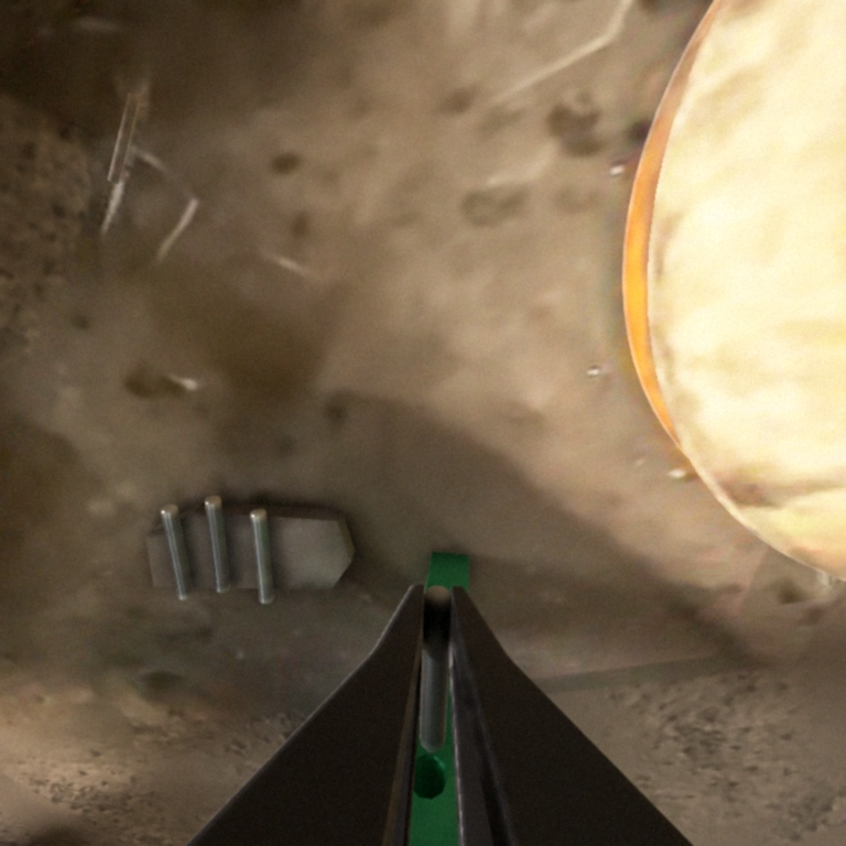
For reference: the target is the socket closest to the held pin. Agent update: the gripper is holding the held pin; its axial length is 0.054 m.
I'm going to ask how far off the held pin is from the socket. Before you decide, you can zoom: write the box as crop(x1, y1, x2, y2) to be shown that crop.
crop(340, 620, 520, 800)
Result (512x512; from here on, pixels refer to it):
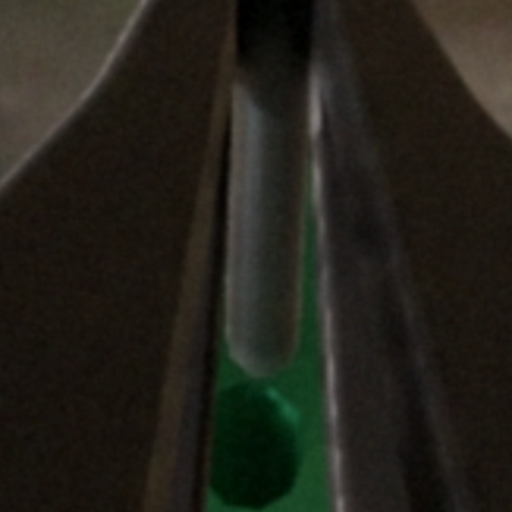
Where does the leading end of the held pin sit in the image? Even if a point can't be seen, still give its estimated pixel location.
(262,347)
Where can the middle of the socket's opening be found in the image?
(248,443)
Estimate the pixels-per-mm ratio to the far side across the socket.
10.9
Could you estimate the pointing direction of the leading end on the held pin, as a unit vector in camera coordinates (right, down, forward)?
[-0.02, 0.94, 0.34]
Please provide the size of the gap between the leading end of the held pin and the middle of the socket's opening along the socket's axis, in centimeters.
0.95 cm
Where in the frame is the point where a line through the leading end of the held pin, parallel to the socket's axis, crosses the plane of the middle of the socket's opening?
(258,411)
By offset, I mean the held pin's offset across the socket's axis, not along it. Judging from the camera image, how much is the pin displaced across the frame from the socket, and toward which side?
0.9 mm toward the right
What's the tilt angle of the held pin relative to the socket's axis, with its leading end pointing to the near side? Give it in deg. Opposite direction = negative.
-1
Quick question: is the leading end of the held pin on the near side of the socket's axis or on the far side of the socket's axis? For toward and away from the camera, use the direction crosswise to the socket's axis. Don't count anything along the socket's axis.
Far side
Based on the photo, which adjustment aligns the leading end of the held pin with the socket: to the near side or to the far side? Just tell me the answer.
Near side
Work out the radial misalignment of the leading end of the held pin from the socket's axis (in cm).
0.32 cm
